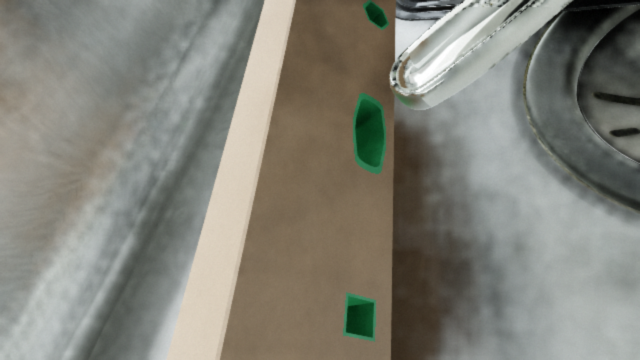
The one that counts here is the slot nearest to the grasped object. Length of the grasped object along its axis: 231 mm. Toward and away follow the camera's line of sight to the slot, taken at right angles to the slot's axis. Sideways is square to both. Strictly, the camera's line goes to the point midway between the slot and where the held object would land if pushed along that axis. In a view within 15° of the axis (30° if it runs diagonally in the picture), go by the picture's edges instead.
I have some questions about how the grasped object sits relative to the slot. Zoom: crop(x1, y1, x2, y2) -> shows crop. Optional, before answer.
crop(320, 0, 590, 270)
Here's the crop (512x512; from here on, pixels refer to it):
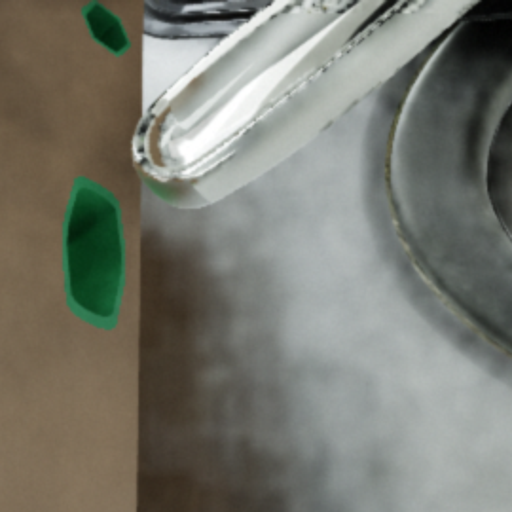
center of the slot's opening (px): [94, 250]
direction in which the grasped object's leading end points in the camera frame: [-0.70, 0.49, 0.53]
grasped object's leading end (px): [144, 178]
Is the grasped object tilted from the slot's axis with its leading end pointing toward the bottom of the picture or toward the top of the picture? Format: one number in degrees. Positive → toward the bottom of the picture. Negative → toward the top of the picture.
2
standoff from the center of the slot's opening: 1.30 cm
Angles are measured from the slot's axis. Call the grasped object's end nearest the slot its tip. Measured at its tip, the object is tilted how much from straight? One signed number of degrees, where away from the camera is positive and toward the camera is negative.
-17°
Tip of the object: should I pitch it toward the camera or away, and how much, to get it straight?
Away, 17°
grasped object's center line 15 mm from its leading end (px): [240, 105]
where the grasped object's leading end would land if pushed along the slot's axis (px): [82, 223]
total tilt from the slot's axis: 18°
